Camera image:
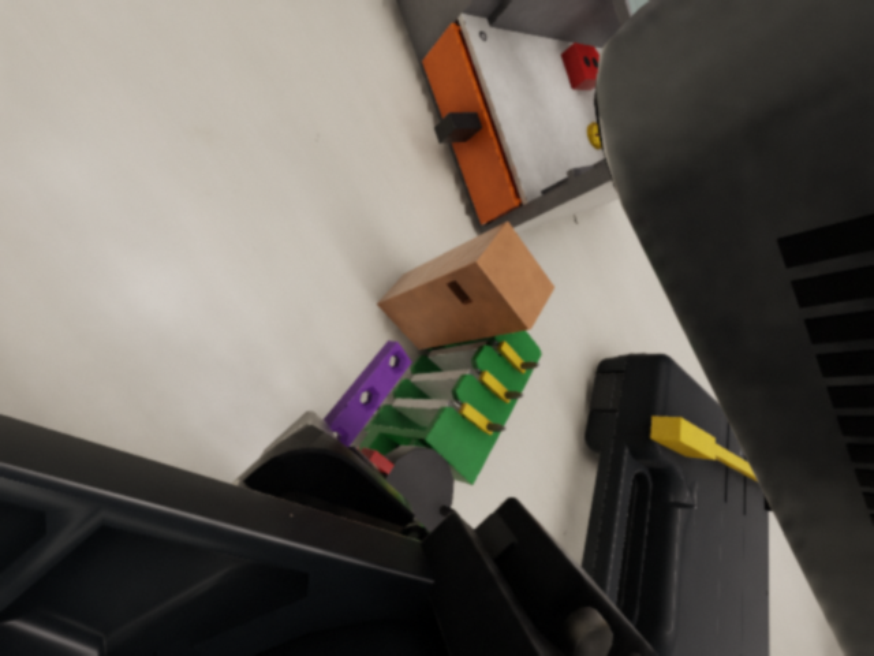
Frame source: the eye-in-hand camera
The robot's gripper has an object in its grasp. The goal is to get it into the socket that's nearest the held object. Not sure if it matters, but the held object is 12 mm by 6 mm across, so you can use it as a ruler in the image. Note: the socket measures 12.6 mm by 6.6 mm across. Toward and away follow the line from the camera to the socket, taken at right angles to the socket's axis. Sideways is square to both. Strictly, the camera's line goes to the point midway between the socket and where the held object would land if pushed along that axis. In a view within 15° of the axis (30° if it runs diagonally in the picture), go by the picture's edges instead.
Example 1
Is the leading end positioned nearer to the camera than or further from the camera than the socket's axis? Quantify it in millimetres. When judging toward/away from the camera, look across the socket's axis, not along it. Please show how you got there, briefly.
Leading end at (400, 351), socket at (459, 292)
Gap along the axis ≈ 35.8 mm
Pushed straight in, it lands at (446, 292)
Its miss has a component of 8.1 px further from the camera
Scale that way ≈ 1.33 px/mm
Offset = 8.1 / 1.33 = 6.1 mm
=> 6.1 mm further
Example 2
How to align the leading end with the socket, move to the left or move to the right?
right
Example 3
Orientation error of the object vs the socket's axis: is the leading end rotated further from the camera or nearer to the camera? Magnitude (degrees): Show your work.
If it were straight, the object would be seen about 66° from end-on
It's seen about 65° from end-on
Its rear end leans 66 - 65 = 1° nearer to the camera, so its leading end points further from the camera
=> 1° further
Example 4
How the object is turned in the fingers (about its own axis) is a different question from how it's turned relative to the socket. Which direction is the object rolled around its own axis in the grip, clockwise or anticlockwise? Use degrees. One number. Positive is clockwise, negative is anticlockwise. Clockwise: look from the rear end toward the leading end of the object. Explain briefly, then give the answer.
Across its leading end, its midline runs from (392, 340) to (407, 361)
Square in the fingers, that would run from (390, 340) to (409, 361)
So it's rolled about 15° clockwise
=> 15
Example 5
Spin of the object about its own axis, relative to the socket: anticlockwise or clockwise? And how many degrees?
17° clockwise
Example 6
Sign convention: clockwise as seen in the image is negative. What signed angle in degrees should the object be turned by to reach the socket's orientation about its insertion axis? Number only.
17
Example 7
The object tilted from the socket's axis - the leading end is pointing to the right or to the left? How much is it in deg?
0°
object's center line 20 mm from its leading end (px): (370, 390)
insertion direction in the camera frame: [0.52, -0.69, 0.50]
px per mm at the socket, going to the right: 2.3
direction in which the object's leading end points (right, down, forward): [0.51, -0.69, 0.51]
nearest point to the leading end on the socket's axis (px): (413, 353)
